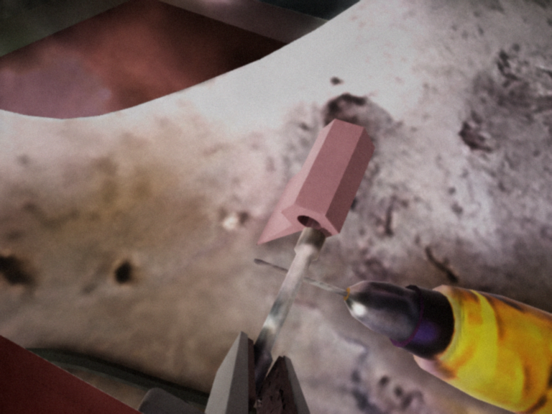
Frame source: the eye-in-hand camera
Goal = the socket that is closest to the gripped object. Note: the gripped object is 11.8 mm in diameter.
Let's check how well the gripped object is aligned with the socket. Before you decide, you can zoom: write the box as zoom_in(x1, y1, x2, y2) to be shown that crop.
zoom_in(230, 180, 380, 330)
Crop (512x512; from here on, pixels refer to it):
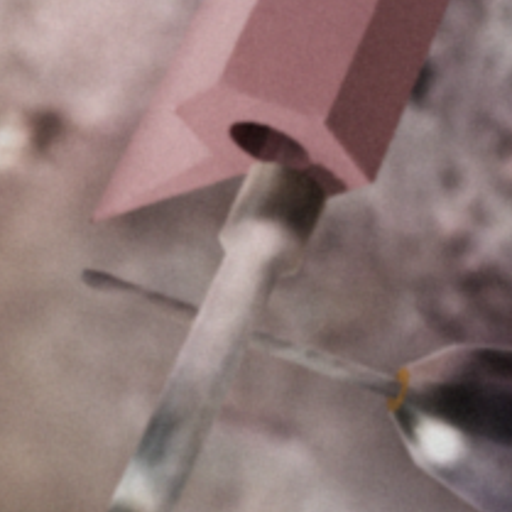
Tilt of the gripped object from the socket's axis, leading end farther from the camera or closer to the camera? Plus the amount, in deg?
Farther, 1°
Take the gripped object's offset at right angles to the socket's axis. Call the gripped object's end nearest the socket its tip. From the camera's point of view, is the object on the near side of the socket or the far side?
The far side.
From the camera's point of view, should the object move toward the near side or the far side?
Toward the near side.
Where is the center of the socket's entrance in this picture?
x=269, y=146
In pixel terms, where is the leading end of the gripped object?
x=288, y=185
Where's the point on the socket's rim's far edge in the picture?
x=263, y=162
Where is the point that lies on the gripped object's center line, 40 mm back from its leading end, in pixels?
x=172, y=441
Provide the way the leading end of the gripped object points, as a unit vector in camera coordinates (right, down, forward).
[0.42, -0.81, 0.41]
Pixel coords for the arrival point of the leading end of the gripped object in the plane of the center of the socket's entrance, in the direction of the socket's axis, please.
x=296, y=167
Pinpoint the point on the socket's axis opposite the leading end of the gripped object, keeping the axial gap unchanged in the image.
x=261, y=163
